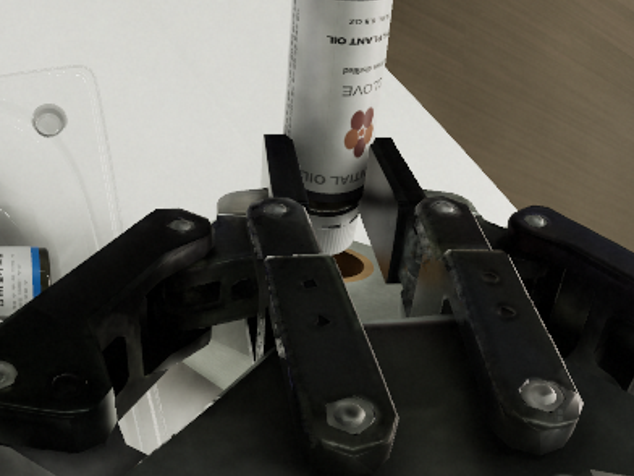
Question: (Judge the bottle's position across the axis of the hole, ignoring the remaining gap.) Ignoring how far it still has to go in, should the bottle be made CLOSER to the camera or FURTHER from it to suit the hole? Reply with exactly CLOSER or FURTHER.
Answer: FURTHER

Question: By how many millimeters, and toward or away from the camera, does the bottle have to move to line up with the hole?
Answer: 4.8 mm away from the camera.

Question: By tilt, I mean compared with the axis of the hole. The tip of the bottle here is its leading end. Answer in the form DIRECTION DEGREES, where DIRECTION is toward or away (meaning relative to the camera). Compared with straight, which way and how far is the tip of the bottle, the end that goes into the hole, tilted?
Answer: away 17

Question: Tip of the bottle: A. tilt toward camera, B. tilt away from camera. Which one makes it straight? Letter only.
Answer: A

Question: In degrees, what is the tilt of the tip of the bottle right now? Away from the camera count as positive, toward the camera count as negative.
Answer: +17°

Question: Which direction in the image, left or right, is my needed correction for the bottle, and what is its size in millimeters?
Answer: Right, 3.1 mm

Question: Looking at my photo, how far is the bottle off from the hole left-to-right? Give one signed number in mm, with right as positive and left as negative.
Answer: -3.1 mm

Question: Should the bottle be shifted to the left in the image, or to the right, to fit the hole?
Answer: It should be shifted to the right.
